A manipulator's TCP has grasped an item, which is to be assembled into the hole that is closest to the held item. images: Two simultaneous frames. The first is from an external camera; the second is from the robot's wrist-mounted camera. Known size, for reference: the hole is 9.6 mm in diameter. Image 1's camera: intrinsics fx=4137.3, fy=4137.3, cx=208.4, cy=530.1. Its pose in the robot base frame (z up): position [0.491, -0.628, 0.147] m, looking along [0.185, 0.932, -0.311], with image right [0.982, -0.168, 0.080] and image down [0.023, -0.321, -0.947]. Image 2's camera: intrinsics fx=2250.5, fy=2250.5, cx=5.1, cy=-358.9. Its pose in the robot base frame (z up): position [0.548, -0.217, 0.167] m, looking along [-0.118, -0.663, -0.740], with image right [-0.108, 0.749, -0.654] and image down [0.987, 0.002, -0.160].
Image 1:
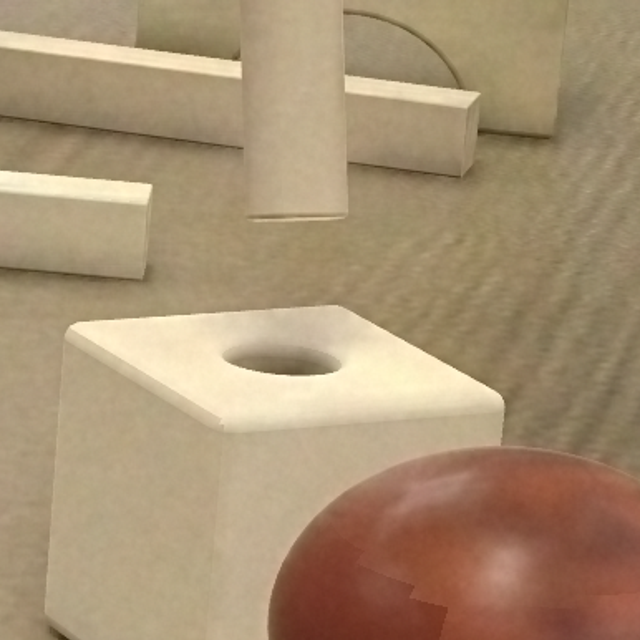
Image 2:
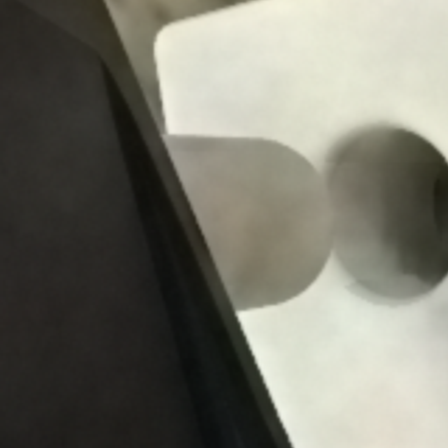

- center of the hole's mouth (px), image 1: (282, 356)
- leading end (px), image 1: (296, 219)
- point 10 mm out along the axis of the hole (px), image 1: (292, 245)
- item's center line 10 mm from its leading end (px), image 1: (293, 103)
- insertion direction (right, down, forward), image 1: [-0.08, 0.95, 0.31]
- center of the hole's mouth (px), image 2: (382, 213)
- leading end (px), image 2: (258, 221)
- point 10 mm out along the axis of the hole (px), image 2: (286, 218)
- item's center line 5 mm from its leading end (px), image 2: (228, 223)
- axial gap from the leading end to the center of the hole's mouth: 12.3 mm
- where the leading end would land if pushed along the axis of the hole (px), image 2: (378, 214)
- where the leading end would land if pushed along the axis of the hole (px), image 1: (284, 356)
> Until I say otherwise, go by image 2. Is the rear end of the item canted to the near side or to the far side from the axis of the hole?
near side
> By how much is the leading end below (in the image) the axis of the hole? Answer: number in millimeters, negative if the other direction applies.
0.1
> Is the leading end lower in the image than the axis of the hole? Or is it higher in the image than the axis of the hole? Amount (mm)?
0.1 mm lower
